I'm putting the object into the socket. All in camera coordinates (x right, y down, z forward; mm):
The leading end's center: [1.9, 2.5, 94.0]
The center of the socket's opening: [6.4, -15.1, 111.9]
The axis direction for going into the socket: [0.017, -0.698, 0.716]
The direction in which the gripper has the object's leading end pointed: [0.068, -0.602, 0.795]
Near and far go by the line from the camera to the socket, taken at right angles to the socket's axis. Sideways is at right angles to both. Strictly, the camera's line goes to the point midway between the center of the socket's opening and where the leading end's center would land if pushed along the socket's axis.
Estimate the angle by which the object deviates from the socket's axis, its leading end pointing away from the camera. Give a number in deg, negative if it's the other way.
7.3
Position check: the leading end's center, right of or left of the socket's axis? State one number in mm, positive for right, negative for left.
-4
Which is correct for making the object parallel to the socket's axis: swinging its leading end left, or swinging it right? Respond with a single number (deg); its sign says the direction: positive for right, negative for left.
-2.6
